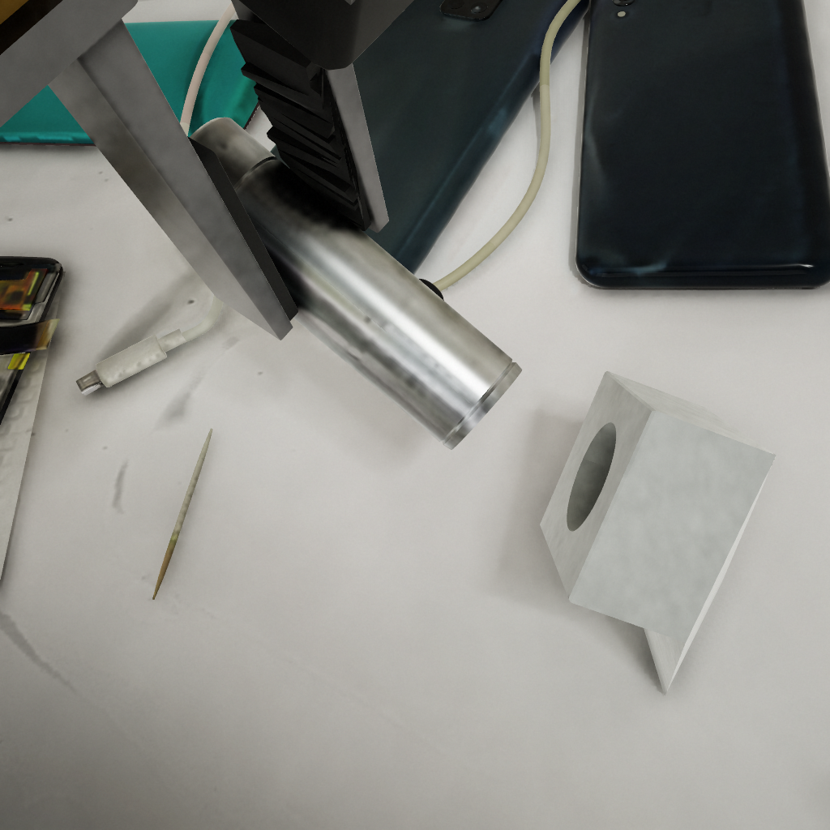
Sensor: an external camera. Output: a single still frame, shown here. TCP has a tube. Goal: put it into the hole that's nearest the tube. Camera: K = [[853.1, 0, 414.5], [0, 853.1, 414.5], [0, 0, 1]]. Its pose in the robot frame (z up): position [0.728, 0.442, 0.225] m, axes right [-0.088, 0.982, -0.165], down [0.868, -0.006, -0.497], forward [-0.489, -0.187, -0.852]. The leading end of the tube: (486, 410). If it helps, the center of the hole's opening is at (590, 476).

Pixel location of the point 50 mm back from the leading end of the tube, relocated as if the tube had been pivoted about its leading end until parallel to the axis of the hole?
(262, 328)
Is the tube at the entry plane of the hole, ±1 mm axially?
No
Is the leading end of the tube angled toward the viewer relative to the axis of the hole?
Yes
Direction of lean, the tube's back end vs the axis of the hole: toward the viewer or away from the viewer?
Away
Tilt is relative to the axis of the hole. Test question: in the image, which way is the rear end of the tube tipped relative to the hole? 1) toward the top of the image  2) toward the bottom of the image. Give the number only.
1
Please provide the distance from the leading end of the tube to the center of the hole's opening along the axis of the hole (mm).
25.8 mm
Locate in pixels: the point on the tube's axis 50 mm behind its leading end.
(309, 255)
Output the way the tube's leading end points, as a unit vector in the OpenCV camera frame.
[0.75, 0.66, -0.01]
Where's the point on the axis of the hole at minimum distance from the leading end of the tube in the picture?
(477, 435)
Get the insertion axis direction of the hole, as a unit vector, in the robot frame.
[0.18, 0.91, -0.38]
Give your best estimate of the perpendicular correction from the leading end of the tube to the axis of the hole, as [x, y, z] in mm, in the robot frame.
[5.1, -1.8, -2.0]
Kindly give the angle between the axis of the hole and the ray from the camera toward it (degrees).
74 degrees
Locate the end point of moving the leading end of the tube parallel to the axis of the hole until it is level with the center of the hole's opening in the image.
(599, 451)
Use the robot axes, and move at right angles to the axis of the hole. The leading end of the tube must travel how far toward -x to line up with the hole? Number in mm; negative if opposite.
-5.1
